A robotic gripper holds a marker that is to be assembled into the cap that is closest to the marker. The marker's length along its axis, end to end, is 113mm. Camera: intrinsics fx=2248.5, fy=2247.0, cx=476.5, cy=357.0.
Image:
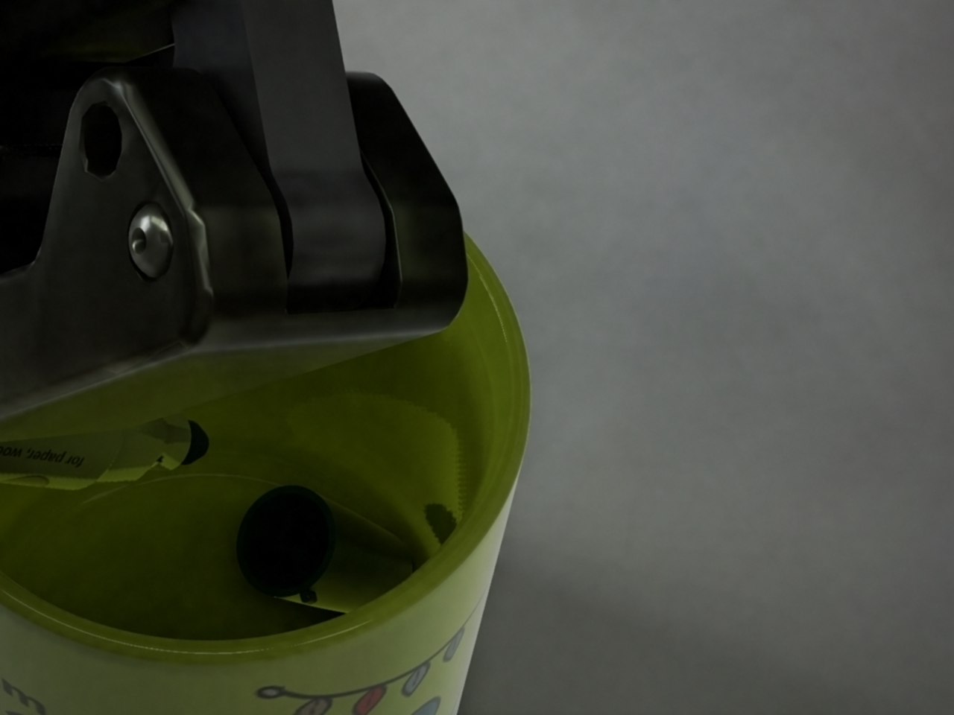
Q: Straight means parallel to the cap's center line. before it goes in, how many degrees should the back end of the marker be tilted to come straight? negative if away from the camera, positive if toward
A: +7°
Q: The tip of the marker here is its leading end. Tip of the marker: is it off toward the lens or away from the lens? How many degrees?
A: Toward the lens, 7°
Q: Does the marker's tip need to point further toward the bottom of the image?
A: Yes
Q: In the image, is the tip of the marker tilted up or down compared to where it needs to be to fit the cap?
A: up
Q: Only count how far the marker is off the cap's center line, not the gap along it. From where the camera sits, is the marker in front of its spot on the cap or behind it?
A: in front
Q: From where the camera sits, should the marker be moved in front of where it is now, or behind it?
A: behind
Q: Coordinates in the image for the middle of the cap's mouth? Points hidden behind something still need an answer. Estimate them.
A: (285, 540)
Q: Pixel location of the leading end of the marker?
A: (202, 444)
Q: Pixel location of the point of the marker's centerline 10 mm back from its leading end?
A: (154, 437)
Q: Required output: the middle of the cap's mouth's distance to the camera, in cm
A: 35.2 cm
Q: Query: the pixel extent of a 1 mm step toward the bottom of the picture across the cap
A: 6.5
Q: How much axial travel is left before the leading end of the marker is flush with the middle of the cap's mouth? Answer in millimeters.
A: 35.7 mm
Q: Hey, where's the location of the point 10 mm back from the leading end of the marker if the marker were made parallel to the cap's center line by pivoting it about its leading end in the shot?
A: (164, 428)
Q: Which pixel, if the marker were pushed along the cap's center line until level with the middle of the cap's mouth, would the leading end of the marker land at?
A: (321, 494)
